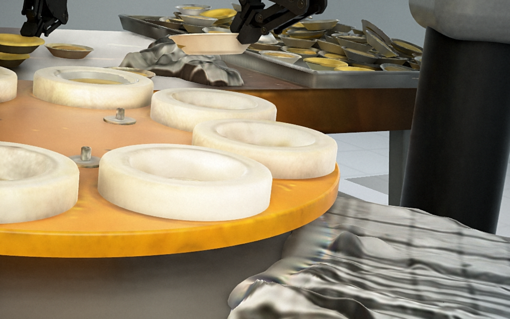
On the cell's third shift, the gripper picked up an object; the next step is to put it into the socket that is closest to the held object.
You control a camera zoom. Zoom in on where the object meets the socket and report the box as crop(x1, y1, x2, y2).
crop(120, 0, 270, 150)
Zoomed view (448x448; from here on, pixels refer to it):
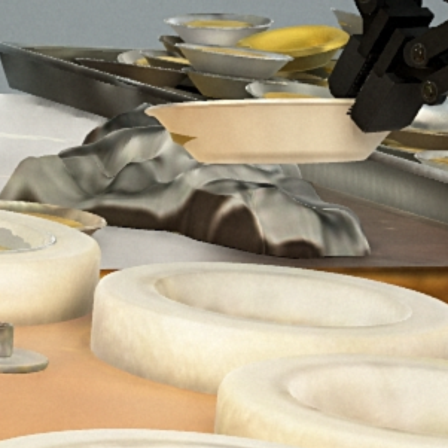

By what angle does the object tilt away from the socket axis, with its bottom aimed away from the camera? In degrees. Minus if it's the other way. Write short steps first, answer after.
If it were straight, the object would be seen about 83° from end-on
It's seen about 92° from end-on
Its top leans 92 - 83 = 9° away from the camera, so its bottom points towards the camera
Final answer: -9

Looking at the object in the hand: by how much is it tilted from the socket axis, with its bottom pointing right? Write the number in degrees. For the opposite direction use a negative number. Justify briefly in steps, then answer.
Bottom at x=282, y=160
10 mm back along its center line: x=281, y=124
If it were straight, that would be at x=285, y=124
The difference has a component of 4.4 px left
At about 3.62 px/mm, that's 4.4 / 3.62 = 1.2 mm
Its top leans asin(1.2 / 10) = 7° that way, so its bottom points right
Final answer: 7
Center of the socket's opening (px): x=283, y=300
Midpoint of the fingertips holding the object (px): x=355, y=128
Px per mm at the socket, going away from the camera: 0.6
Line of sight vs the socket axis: 80°
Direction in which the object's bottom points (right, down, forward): [0.02, 1.00, 0.08]
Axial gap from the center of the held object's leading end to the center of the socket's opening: 37.5 mm
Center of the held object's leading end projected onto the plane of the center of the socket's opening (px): x=268, y=293
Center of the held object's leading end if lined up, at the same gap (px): x=296, y=166
